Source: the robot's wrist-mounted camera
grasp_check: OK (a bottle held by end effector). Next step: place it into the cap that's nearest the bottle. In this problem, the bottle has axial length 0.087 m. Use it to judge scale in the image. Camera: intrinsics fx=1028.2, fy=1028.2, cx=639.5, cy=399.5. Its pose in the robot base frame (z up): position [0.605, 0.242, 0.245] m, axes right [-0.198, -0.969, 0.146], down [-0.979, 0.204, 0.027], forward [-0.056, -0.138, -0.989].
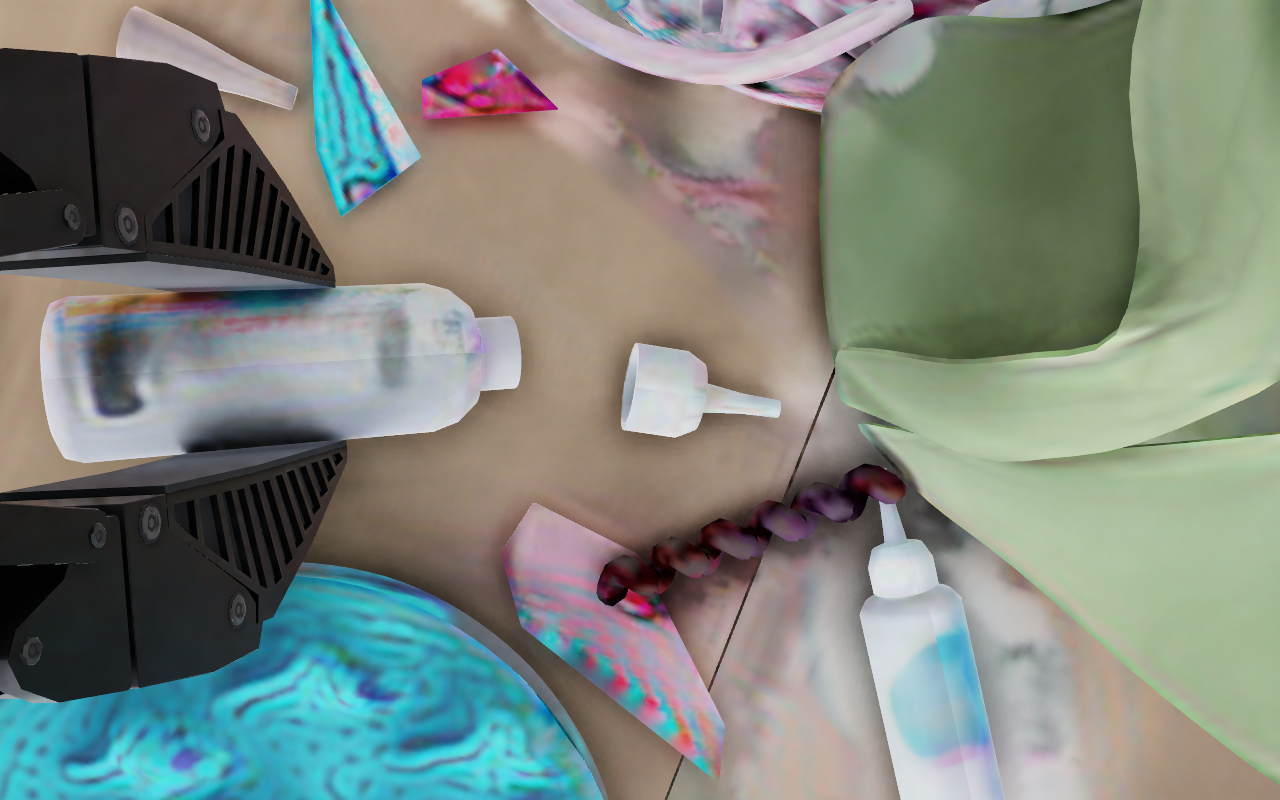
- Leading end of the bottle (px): (511, 352)
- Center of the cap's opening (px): (629, 386)
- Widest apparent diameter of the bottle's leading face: 72 px
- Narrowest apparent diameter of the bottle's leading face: 18 px
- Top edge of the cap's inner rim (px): (635, 349)
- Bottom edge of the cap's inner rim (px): (623, 423)
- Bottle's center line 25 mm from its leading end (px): (393, 359)
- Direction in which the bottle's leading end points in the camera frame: [0.93, -0.08, 0.36]
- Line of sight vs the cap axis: 82°
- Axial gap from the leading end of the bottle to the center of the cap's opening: 27 mm
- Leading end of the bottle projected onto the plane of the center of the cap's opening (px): (636, 371)
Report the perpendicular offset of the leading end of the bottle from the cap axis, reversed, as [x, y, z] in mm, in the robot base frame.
[-3.1, 1.2, -6.5]
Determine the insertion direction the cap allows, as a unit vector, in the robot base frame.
[-0.35, -0.94, 0.00]
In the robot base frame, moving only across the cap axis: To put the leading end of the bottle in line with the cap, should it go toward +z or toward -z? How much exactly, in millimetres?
-z, 7 mm
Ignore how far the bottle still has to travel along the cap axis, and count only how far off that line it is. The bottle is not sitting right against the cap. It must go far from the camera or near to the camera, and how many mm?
Far from the camera, by 6 mm.
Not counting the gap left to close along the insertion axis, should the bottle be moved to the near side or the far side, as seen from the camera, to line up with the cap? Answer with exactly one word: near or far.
far
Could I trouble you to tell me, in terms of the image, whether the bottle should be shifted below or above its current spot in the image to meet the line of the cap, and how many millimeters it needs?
Below, 3 mm
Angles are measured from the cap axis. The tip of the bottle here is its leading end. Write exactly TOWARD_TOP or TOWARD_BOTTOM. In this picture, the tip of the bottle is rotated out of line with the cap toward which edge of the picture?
TOWARD_TOP
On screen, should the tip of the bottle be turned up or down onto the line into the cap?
down
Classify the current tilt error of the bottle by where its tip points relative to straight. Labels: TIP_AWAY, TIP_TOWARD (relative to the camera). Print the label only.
TIP_AWAY
